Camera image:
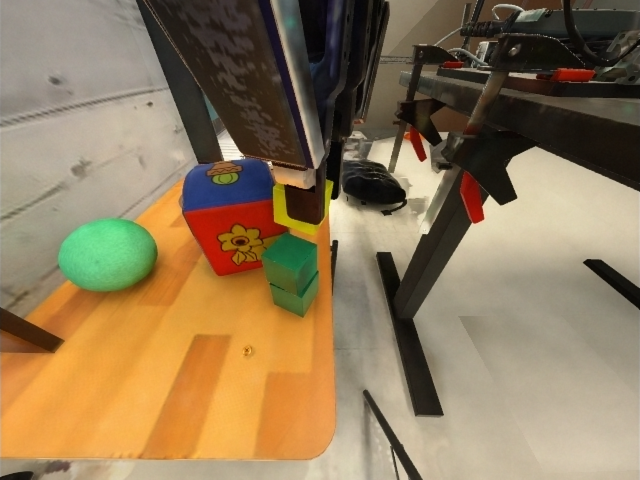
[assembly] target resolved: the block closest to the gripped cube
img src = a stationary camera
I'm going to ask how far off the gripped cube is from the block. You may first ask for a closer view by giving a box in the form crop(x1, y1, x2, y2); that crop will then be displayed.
crop(240, 190, 390, 340)
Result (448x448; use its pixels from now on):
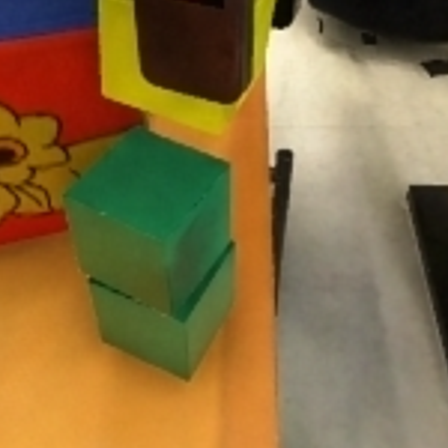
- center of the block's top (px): (148, 177)
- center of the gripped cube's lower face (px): (186, 82)
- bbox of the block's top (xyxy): [58, 123, 233, 243]
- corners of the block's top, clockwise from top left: (58, 193), (135, 123), (233, 161), (164, 243)
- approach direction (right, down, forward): [-0.02, 0.75, 0.67]
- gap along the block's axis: 17.2 mm
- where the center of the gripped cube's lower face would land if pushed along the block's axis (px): (189, 137)
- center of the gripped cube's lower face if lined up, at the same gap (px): (142, 120)
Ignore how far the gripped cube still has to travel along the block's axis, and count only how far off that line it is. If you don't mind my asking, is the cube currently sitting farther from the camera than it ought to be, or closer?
farther
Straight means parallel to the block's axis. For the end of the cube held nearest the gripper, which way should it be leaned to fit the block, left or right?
left
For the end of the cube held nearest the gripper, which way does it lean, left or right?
right
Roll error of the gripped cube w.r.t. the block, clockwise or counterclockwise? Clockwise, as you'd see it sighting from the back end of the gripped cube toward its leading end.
counterclockwise
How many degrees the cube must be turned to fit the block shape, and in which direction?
8° clockwise
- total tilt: 7 degrees
